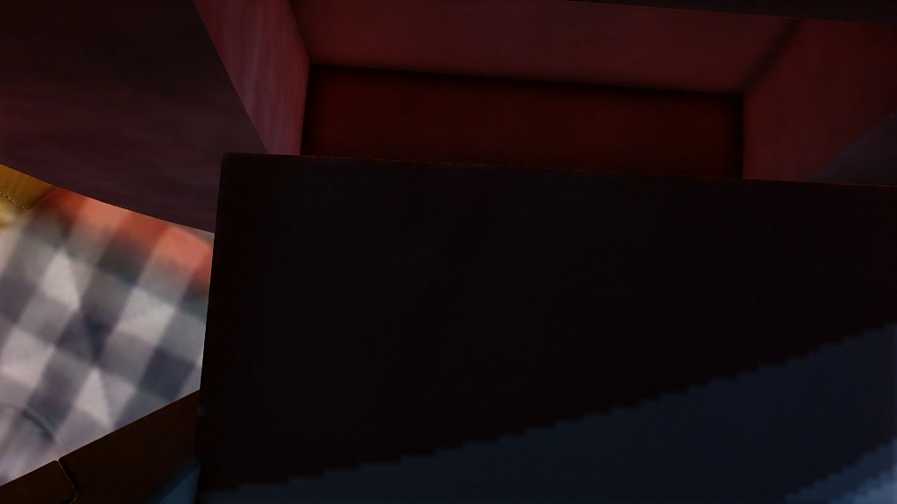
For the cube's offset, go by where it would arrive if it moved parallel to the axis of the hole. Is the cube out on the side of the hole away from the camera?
Yes
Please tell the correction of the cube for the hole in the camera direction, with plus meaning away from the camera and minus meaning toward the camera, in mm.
-13.8 mm
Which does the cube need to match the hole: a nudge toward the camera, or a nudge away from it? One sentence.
It needs a nudge toward the camera.
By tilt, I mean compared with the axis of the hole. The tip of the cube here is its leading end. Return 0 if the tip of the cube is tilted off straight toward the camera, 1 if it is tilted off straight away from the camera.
0
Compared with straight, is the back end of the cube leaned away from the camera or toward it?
Away from the camera
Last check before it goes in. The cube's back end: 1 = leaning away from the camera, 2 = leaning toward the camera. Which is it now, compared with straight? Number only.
1
